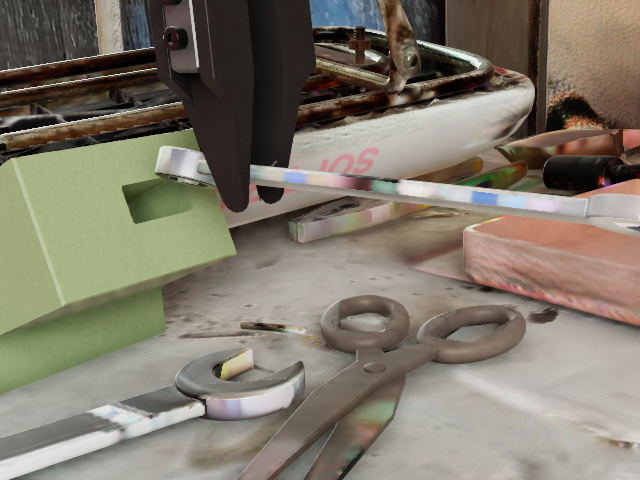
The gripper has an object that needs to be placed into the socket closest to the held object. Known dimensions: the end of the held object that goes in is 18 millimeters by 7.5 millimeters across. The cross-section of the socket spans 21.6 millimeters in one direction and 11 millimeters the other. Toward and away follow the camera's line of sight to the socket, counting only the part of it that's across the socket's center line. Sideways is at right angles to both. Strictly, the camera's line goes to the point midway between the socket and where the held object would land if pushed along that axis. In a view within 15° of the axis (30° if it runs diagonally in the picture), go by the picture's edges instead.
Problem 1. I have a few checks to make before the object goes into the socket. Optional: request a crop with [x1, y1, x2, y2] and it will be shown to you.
[0, 0, 390, 390]
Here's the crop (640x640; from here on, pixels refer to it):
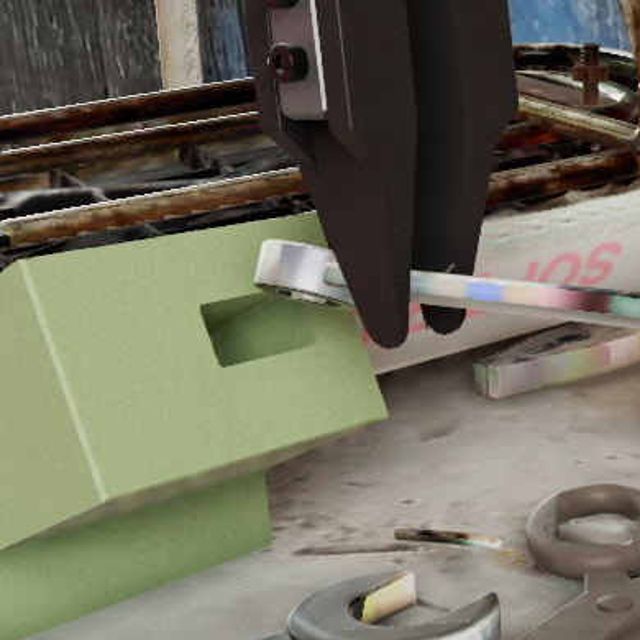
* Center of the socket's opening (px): (260, 325)
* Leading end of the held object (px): (275, 272)
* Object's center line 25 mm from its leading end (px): (383, 284)
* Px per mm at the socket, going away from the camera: 4.6
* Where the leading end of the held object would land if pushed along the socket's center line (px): (248, 287)
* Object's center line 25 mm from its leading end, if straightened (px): (367, 219)
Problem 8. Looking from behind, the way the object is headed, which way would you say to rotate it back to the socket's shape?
Counterclockwise.
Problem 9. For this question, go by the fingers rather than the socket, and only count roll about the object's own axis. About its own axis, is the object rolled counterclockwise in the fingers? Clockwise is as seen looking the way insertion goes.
No
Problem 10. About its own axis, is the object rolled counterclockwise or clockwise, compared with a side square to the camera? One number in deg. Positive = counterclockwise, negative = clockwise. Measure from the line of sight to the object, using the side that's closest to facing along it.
-9
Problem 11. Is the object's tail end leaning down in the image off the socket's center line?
Yes
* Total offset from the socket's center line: 7 mm
